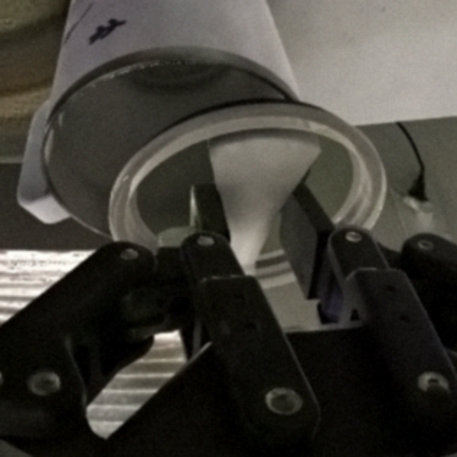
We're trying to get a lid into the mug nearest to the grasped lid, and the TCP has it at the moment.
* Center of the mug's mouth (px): [177, 171]
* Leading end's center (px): [246, 195]
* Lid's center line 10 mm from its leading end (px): [250, 219]
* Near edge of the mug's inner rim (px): [157, 64]
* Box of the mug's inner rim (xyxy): [45, 63, 309, 246]
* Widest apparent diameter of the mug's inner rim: 265 px
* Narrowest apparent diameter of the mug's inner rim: 182 px
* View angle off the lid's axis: 51°
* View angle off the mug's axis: 48°
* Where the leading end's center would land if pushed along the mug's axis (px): [245, 189]
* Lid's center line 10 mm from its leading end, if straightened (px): [250, 220]
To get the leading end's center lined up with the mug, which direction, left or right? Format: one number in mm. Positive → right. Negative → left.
-21
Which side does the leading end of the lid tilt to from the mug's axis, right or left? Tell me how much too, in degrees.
0°
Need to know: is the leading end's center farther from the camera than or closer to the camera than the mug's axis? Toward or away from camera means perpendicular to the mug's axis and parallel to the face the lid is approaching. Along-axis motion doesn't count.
Farther
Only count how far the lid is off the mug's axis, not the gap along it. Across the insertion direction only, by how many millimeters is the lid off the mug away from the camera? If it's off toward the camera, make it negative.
+13 mm
